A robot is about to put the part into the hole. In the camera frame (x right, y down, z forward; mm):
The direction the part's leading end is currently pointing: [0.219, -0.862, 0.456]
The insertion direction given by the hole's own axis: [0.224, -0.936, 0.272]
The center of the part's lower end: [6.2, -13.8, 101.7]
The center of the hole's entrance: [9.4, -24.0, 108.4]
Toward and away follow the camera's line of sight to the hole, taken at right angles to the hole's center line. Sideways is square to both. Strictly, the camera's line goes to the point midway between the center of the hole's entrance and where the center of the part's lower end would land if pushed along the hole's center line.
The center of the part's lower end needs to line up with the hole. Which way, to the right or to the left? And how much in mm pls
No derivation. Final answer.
0.7 mm right
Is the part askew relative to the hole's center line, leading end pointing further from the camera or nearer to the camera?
further
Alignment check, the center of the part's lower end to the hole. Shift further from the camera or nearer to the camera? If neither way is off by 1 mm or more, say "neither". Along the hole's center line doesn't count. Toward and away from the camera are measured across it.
further
